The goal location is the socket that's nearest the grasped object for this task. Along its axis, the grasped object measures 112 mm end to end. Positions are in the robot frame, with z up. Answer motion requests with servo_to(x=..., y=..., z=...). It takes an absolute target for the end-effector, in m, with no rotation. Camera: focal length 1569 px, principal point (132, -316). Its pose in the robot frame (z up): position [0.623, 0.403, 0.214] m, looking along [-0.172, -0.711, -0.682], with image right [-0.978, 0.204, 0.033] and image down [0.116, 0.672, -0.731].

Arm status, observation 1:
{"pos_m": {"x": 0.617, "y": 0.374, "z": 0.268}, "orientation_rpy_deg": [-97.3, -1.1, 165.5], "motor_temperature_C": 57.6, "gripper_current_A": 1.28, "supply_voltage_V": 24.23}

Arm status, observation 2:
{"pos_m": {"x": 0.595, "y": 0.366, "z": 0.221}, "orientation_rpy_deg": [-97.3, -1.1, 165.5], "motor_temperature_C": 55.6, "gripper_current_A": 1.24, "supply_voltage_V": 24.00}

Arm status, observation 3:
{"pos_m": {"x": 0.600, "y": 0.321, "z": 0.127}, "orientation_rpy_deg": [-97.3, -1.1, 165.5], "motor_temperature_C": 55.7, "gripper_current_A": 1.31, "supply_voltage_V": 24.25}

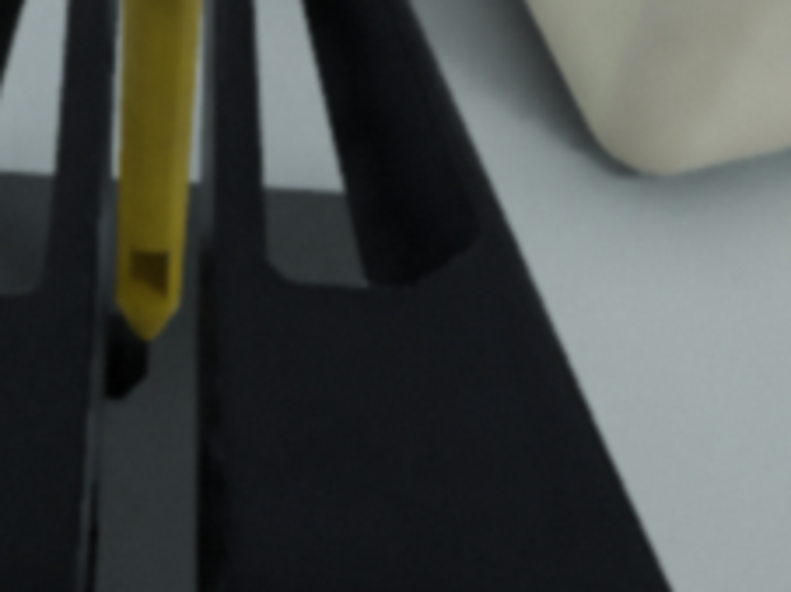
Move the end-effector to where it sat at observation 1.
servo_to(x=0.617, y=0.374, z=0.268)
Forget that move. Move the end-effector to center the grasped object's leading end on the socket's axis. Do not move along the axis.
servo_to(x=0.604, y=0.320, z=0.127)
